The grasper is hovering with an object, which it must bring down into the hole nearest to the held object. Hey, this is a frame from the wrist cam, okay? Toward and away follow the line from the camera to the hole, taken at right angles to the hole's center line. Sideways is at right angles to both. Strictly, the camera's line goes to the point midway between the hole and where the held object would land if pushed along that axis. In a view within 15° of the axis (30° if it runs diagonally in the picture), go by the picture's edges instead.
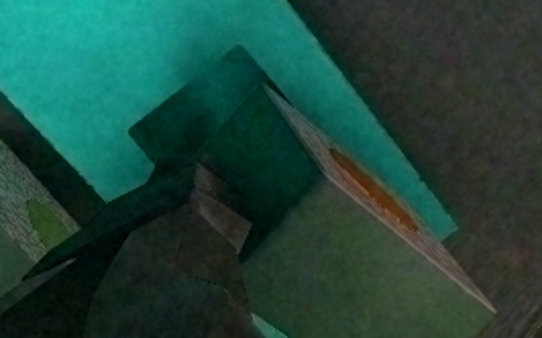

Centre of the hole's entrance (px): (252, 169)
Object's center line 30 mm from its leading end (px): (350, 278)
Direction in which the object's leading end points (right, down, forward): [-0.23, -0.34, 0.91]
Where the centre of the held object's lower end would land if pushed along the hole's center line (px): (290, 179)
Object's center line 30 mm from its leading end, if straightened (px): (349, 281)

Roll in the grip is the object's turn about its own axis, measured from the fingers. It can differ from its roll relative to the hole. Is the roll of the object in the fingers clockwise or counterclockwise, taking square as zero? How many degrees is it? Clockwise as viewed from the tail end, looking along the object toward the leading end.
Counterclockwise, 13.1 degrees

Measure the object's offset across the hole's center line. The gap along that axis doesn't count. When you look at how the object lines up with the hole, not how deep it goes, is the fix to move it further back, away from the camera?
No

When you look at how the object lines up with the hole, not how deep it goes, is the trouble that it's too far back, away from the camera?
Yes

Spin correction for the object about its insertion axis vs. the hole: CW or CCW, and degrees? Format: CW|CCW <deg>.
CW 10.6

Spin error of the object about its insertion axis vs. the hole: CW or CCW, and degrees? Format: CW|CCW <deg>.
CCW 10.6

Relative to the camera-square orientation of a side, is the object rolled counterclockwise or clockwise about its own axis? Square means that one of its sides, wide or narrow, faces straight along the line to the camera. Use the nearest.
Counterclockwise

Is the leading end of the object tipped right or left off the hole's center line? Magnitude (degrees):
Left, 0.5 degrees
